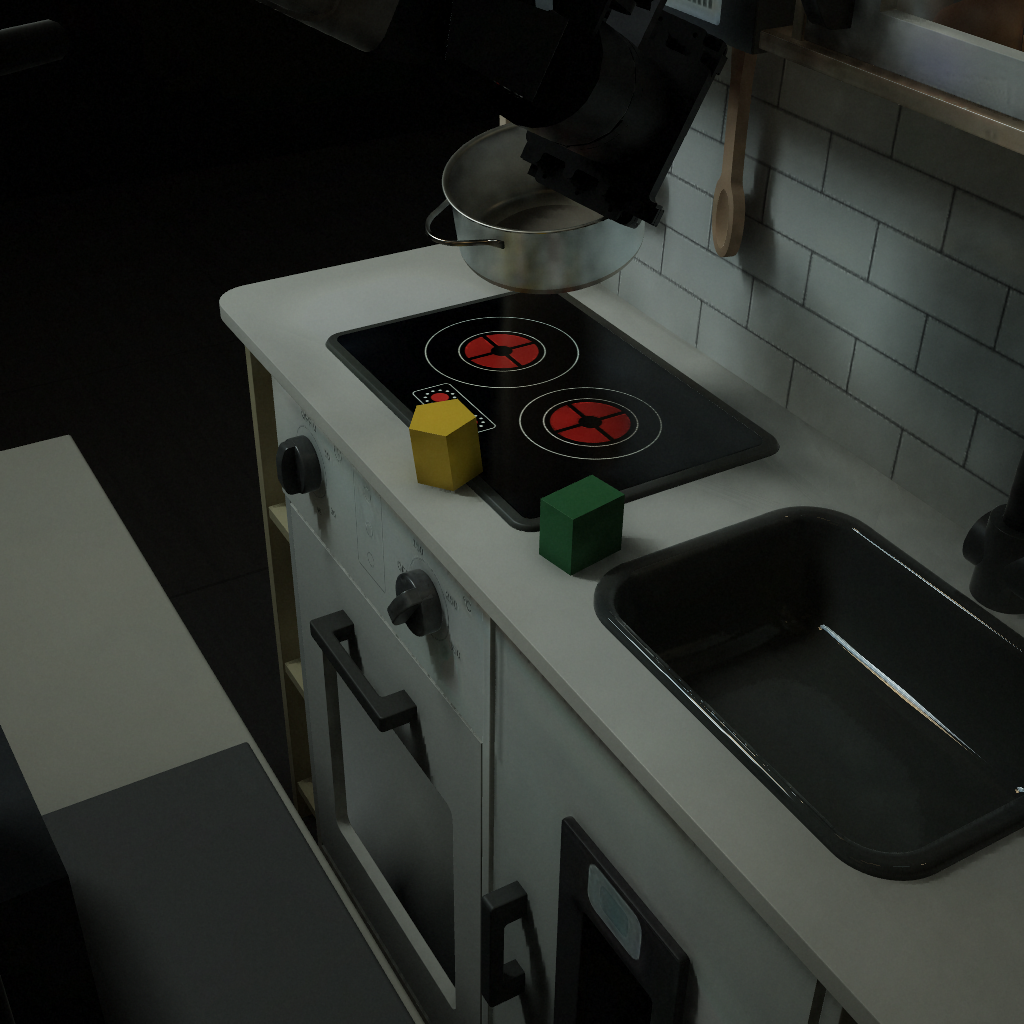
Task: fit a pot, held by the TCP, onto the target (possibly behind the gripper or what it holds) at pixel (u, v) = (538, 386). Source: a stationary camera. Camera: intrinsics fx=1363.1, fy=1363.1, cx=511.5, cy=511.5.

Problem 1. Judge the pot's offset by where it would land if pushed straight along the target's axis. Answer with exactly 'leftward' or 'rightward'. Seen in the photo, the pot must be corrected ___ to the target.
leftward
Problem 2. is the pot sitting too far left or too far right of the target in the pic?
too far right
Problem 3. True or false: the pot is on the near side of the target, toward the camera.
True
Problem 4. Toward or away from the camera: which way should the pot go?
Away from the camera
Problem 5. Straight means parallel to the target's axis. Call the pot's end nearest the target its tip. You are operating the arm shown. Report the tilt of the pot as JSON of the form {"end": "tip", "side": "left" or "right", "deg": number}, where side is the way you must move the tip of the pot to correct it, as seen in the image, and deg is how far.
{"end": "tip", "side": "left", "deg": 5}
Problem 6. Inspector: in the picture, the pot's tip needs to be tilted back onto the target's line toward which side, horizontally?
Left
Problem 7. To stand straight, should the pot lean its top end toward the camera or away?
away
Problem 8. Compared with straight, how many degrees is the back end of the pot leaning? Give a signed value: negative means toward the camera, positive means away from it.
-12°
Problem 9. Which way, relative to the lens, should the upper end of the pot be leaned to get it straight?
Away from the lens
